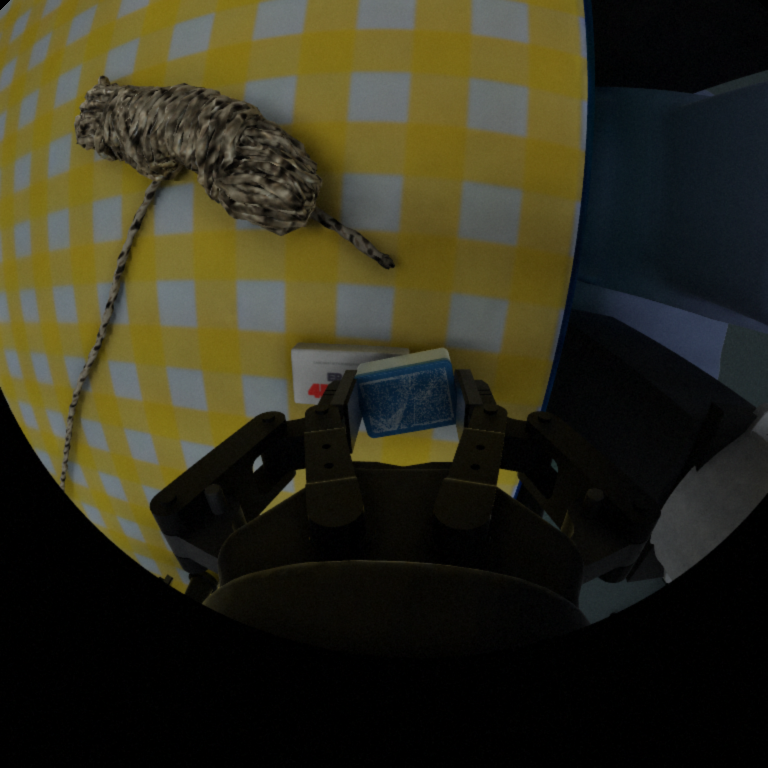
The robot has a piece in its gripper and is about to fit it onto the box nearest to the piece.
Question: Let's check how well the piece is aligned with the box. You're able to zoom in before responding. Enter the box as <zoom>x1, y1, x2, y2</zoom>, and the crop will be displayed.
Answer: <zoom>150, 160, 610, 620</zoom>
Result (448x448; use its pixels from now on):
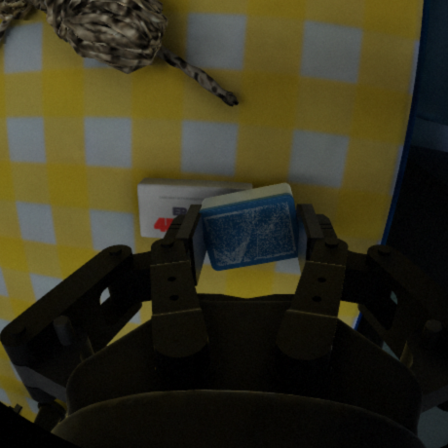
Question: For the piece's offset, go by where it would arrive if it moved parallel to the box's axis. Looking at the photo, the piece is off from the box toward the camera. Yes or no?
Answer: Yes
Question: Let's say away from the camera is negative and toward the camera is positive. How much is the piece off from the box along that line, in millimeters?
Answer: +8.5 mm
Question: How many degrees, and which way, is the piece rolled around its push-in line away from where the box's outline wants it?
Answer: 15° counterclockwise.
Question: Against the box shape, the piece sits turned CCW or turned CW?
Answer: CCW
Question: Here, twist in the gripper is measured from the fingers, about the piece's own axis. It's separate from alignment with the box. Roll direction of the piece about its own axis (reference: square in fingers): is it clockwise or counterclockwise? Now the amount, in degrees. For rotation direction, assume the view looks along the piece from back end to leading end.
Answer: counterclockwise, 11 deg
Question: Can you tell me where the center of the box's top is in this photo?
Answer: [193, 215]
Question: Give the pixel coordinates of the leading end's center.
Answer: [251, 218]
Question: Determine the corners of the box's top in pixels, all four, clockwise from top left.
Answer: [136, 183], [252, 189], [249, 245], [139, 237]
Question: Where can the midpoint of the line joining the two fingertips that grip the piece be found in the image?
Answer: [251, 227]
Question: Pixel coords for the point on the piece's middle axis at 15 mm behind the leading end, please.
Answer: [251, 231]
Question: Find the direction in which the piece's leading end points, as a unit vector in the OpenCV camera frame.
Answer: [0.07, -0.41, 0.91]
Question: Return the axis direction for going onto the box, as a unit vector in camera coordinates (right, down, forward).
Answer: [0.08, -0.40, 0.91]
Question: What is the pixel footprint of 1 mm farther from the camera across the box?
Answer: 1.8
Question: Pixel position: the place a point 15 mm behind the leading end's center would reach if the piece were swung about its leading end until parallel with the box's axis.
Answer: [250, 231]
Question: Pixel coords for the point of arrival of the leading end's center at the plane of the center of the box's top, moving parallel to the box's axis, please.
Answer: [251, 213]
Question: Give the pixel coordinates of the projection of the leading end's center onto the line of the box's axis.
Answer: [191, 219]
